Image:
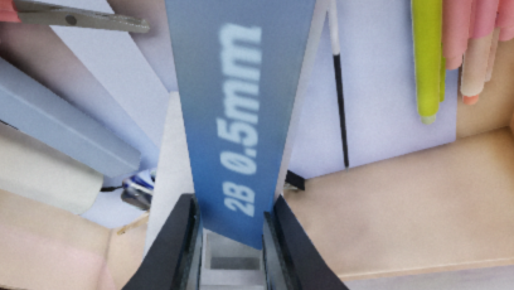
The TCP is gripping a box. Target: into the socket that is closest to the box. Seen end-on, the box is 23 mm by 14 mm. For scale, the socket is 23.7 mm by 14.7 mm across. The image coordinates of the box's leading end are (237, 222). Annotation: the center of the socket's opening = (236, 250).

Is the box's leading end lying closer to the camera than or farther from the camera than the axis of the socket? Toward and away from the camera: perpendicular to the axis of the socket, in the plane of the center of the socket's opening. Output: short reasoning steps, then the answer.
Leading end at (237, 222), socket at (236, 250)
Gap along the axis ≈ 14.6 mm
Pushed straight in, it lands at (237, 238)
Its miss has a component of 12.9 px farther from the camera
Scale that way ≈ 2.46 px/mm
Offset = 12.9 / 2.46 = 5.2 mm
=> Farther
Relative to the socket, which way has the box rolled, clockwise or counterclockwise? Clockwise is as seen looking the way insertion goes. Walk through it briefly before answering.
Across its leading end, its midline runs from (208, 211) to (268, 234)
Matched to the socket, that would run from (204, 222) to (270, 223)
So it's rolled about 22° clockwise
=> Clockwise
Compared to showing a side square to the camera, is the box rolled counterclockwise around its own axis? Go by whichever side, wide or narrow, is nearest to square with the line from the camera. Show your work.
Across its leading end, its midline runs from (208, 211) to (268, 234)
Square to the camera, that would run from (205, 221) to (270, 224)
So it's rolled about 21° clockwise
=> No
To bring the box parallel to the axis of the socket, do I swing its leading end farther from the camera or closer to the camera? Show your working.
If it were straight, the box would be seen about 24° from end-on
It's seen about 30° from end-on
Its tail end leans 30 - 24 = 6° farther from the camera, so its leading end points closer to the camera
=> Farther
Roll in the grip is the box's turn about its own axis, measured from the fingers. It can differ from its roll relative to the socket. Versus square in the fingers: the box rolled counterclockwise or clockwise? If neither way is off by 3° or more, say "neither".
Clockwise
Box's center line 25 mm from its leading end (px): (240, 178)
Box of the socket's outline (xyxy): [204, 232, 268, 270]
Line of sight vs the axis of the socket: 19°
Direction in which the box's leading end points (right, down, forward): [-0.03, 0.55, 0.83]
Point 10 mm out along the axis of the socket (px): (237, 241)
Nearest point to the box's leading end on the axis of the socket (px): (237, 237)
